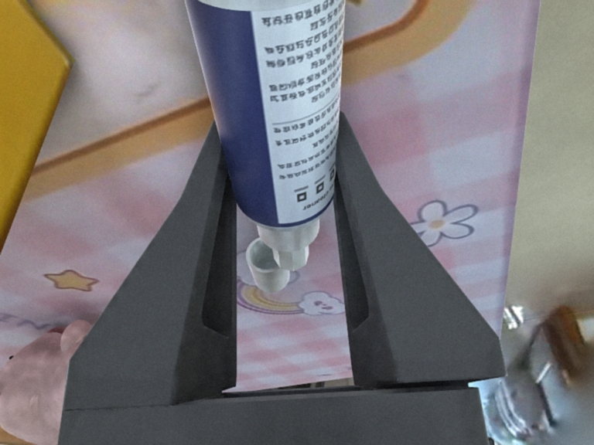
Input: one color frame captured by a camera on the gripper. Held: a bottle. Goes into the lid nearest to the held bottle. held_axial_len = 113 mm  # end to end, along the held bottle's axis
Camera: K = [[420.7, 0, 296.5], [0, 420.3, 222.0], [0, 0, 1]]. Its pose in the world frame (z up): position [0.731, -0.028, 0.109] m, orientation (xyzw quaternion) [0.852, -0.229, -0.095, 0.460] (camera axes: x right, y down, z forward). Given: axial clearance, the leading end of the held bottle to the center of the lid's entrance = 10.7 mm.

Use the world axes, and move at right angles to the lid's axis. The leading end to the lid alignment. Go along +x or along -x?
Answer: -x
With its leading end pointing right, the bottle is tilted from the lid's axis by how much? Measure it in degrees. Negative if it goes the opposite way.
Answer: -0.5
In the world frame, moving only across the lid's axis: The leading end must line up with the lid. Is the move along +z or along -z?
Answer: -z
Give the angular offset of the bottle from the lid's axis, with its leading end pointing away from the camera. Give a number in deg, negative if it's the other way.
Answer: -1.5
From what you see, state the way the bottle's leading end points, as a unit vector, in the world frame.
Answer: [-0.44, -0.90, 0.03]
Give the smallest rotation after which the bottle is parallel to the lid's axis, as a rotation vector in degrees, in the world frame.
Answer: [1, -1, 0]
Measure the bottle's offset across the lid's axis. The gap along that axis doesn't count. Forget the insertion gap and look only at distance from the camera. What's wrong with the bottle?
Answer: Too close to the camera.
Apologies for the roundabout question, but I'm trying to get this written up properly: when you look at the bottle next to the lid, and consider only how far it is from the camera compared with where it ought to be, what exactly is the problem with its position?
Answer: It's too close to the camera
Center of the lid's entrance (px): [267, 253]
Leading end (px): [291, 256]
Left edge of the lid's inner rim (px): [249, 256]
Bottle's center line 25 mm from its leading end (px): [287, 219]
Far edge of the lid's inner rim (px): [265, 238]
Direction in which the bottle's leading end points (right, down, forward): [0.04, 0.58, 0.82]
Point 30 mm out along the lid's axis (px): [258, 213]
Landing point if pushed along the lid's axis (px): [292, 268]
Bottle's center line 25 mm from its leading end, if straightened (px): [287, 221]
